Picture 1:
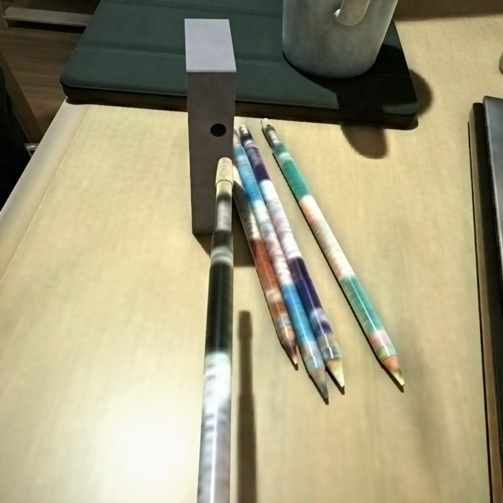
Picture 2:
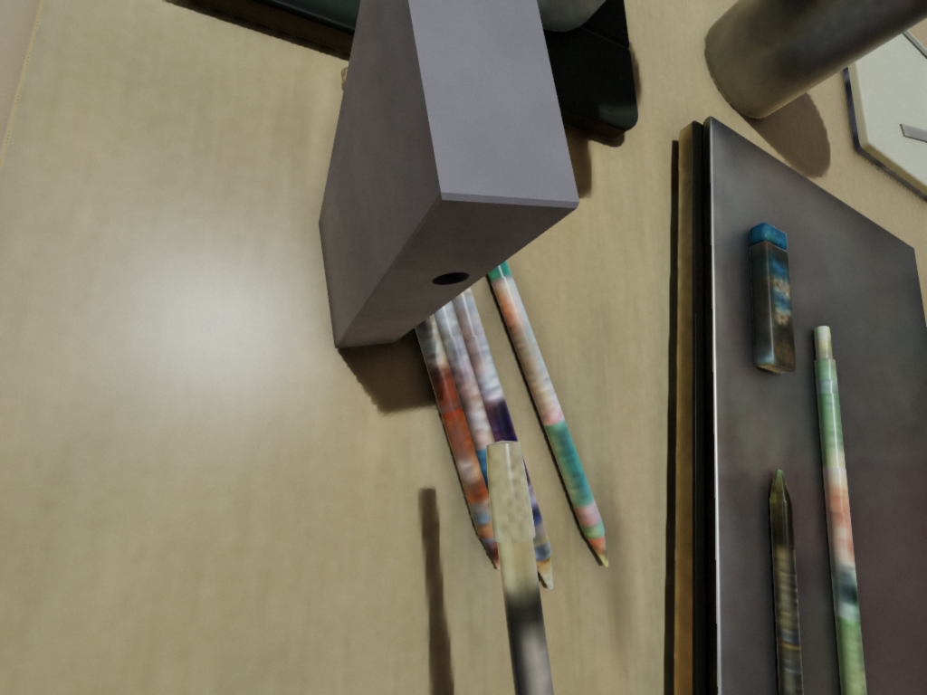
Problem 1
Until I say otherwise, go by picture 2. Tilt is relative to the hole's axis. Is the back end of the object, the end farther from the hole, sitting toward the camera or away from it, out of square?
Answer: Toward the camera
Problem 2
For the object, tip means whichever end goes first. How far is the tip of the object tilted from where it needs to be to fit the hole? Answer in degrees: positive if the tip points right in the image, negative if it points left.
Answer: +2.9°
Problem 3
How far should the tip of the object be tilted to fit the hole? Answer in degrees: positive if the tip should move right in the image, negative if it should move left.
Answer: -2.9°
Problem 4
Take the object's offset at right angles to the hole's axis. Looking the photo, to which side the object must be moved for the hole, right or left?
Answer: Left
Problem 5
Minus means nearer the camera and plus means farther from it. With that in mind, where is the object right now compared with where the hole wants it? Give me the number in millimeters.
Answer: -6.2 mm
